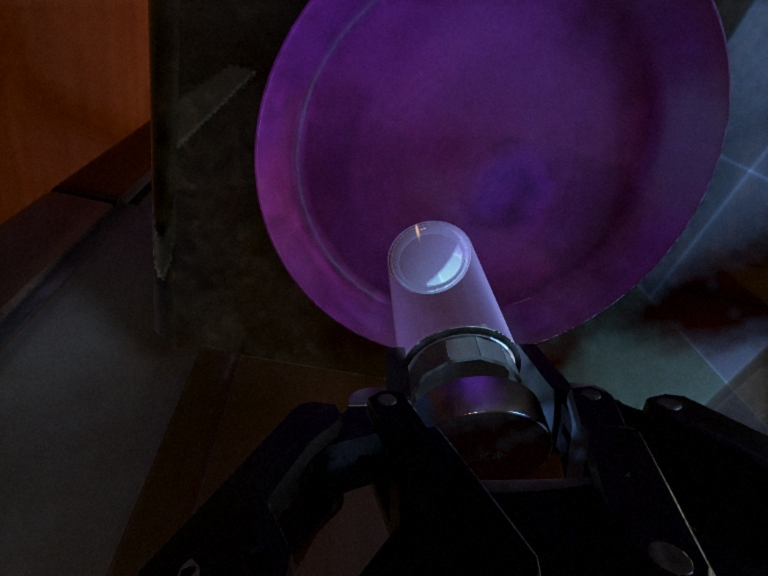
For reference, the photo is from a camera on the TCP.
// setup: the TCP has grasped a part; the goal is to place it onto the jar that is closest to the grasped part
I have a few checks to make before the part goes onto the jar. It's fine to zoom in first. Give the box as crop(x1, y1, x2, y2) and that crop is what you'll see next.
crop(350, 300, 590, 540)
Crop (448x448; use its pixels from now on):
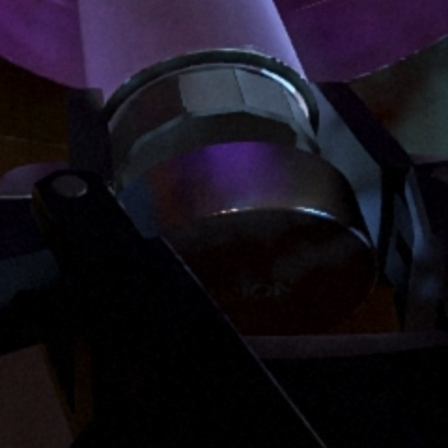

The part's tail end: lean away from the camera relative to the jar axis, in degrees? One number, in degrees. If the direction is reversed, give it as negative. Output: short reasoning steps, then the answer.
If it were straight, the part would be seen about 54° from end-on
It's seen about 56° from end-on
Its tail end leans 56 - 54 = 2° farther from the camera, so its leading end points closer to the camera
=> +2

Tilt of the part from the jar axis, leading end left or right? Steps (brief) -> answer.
Leading end at (228, 224)
10 mm back along its center line: (240, 276)
If it were straight, that would be at (241, 275)
The difference has a component of 1.9 px left
At about 6.17 px/mm, that's 1.9 / 6.17 = 0.3 mm
Its tail end leans asin(0.3 / 10) = 2° that way, so its leading end points right
=> Right

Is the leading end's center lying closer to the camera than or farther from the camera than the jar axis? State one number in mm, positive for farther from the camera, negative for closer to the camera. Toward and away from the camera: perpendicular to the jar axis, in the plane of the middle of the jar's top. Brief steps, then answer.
Leading end at (228, 224), jar at (217, 180)
Gap along the axis ≈ 7.8 mm
Pushed straight on, it lands at (219, 188)
Its miss has a component of 8.4 px farther from the camera
Scale that way ≈ 3.6 px/mm
Offset = 8.4 / 3.6 = 2.3 mm
=> +2.3

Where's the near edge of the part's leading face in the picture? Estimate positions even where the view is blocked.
(207, 145)

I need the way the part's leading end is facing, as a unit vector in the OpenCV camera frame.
[-0.03, -0.61, 0.79]

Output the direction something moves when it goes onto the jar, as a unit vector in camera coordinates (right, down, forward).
[-0.05, -0.58, 0.81]

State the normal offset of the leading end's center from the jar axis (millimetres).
2.3
